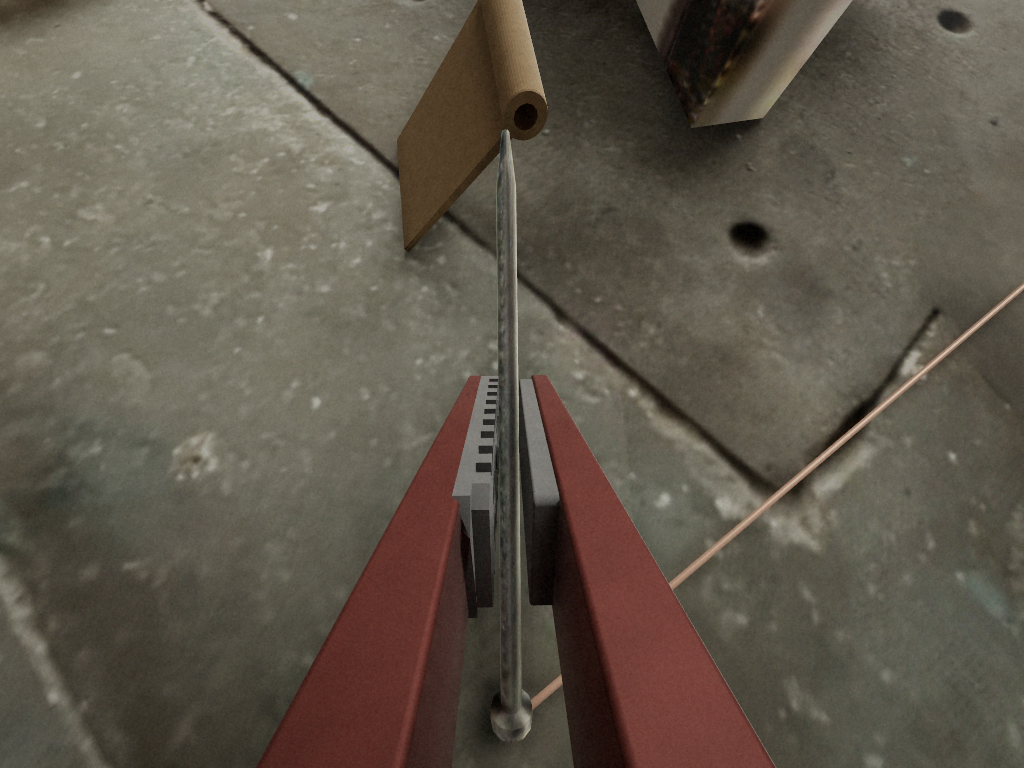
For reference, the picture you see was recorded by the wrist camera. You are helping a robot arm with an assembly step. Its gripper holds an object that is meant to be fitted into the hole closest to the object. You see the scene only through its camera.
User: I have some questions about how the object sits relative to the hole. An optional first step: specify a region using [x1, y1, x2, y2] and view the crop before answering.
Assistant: [430, 50, 580, 200]
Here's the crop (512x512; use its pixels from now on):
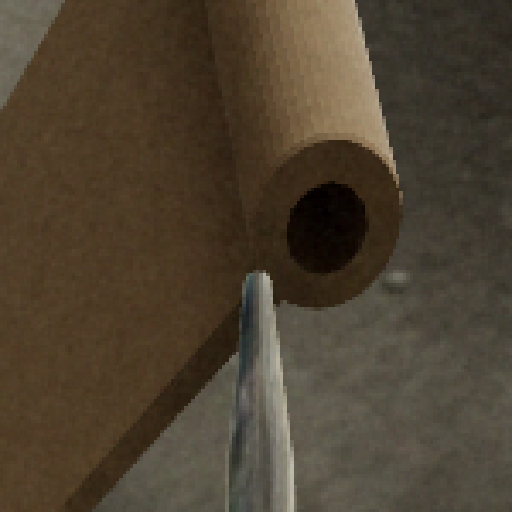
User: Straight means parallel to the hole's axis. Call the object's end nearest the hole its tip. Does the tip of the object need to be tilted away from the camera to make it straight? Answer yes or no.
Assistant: yes
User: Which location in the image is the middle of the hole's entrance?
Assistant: (326, 230)
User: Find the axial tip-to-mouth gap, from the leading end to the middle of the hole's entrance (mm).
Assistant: 4.4
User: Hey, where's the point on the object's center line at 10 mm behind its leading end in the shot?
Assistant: (259, 414)
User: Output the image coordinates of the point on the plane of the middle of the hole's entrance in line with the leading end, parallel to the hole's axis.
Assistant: (249, 239)
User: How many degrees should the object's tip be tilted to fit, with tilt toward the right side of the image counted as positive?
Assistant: -11°
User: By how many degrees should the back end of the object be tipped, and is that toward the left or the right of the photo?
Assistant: 11°, toward the right.
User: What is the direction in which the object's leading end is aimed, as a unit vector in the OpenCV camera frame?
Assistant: [-0.01, -1.00, -0.01]
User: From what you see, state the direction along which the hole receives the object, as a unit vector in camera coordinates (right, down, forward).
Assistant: [-0.15, -0.96, 0.25]
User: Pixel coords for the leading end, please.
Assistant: (257, 282)
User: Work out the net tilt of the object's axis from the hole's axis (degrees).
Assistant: 17
